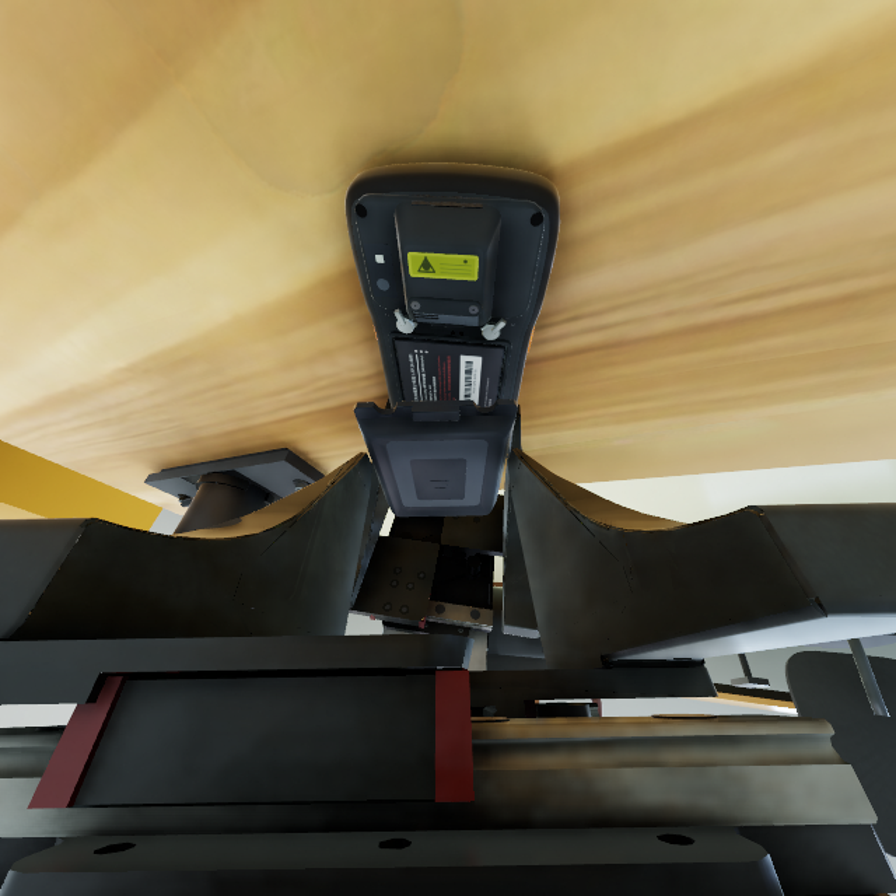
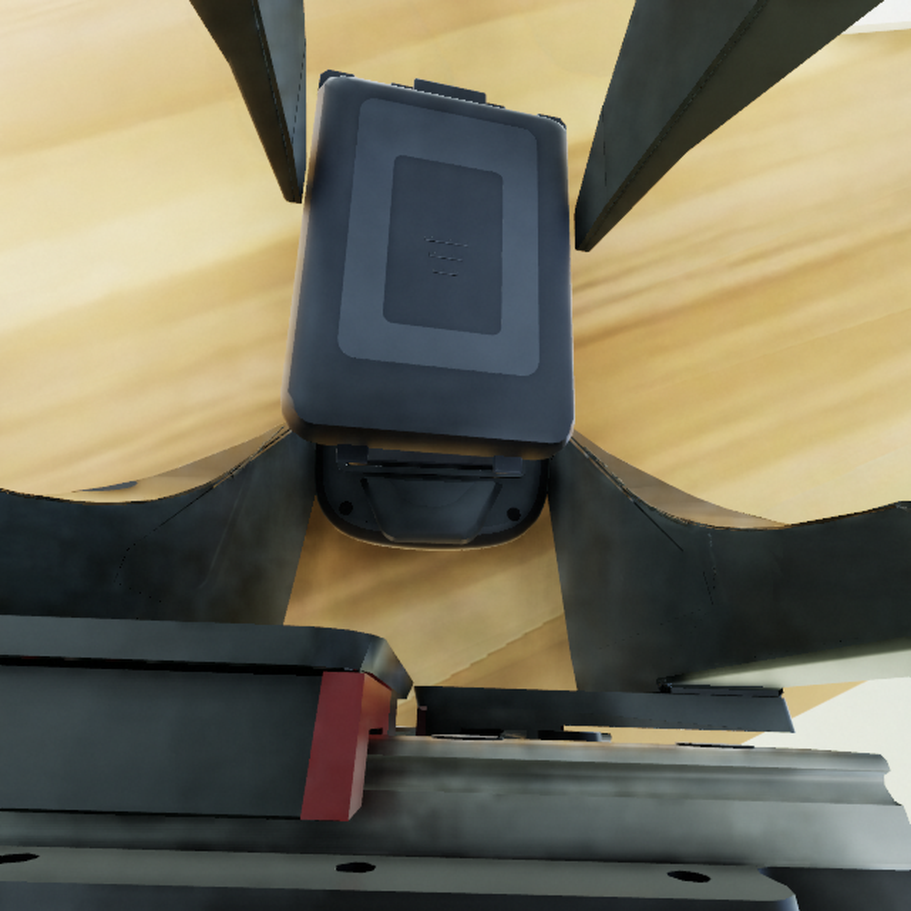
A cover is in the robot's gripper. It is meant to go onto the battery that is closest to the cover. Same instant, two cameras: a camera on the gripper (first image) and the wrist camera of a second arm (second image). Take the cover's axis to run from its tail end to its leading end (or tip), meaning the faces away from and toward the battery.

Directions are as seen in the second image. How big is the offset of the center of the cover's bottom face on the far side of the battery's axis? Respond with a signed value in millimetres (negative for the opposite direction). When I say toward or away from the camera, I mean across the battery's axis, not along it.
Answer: -0.2

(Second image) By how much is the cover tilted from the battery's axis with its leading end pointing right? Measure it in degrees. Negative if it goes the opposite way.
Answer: -8

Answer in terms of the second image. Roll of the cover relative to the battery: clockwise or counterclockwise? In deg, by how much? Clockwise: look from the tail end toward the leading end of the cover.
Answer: 0 degrees
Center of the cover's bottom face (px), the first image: (439, 464)
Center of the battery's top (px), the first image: (449, 400)
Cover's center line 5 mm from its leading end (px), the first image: (439, 474)
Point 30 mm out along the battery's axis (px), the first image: (441, 447)
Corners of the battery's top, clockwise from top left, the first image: (393, 340), (506, 349), (490, 444), (410, 435)
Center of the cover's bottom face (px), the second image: (440, 268)
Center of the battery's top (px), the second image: (438, 347)
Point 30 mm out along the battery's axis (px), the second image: (438, 291)
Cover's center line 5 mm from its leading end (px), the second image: (443, 254)
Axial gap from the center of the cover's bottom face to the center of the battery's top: 39.4 mm
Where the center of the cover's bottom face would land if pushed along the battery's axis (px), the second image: (439, 347)
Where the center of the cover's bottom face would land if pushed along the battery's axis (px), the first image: (450, 400)
